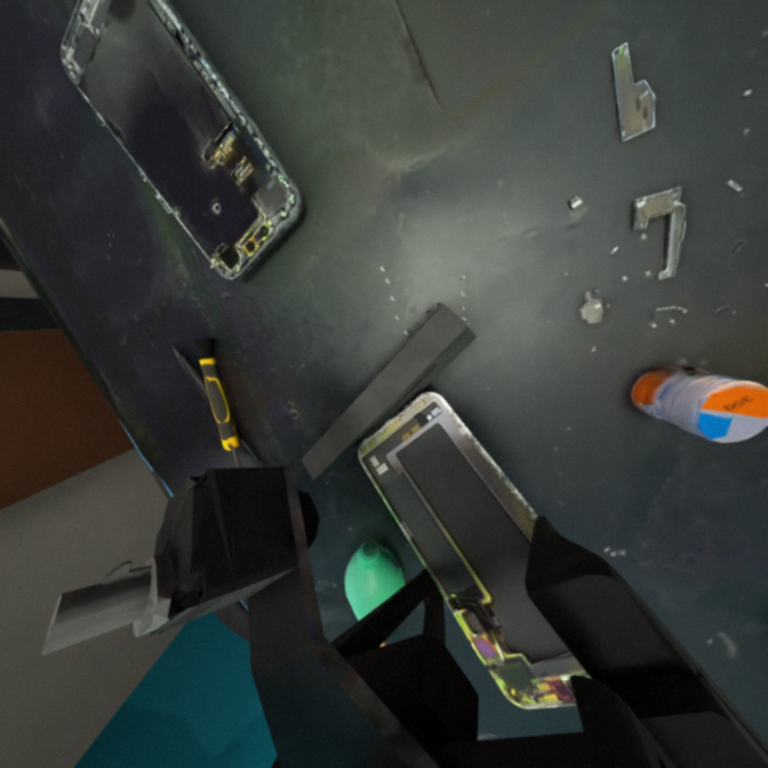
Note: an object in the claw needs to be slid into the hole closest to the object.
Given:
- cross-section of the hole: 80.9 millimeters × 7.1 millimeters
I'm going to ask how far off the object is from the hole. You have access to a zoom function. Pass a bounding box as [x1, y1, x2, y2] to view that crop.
[308, 280, 768, 740]
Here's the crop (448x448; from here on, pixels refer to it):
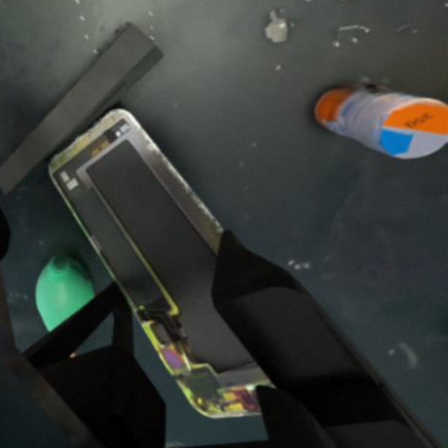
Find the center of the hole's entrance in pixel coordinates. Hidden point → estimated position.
(81, 125)
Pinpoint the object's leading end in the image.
(79, 135)
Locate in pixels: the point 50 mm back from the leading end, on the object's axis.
(123, 200)
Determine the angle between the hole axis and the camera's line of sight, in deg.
76°
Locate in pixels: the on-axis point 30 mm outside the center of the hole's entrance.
(111, 162)
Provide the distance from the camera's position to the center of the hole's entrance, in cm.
15.2 cm
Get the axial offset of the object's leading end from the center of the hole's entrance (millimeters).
2 mm
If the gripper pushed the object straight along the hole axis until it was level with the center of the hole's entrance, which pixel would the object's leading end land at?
(77, 133)
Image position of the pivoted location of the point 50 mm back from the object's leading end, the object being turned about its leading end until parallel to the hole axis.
(127, 198)
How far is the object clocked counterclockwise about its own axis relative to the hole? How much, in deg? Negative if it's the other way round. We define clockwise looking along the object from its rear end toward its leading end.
0
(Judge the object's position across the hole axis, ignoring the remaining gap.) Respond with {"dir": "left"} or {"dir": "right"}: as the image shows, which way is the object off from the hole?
{"dir": "left"}
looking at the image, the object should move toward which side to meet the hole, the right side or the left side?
the right side
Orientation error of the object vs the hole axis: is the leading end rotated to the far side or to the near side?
Near side
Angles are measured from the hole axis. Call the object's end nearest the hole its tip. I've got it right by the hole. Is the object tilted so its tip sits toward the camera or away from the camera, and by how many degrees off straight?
Tip toward the camera, 3°
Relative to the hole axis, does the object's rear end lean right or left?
Left
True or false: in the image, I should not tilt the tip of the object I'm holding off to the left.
False
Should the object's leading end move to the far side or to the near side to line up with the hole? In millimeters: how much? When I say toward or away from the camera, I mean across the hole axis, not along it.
Can't tell exactly from this view: somewhere between 19 mm to the near side and 7 mm to the near side. A closer look or another angle would help.
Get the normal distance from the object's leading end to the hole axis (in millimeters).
11 mm
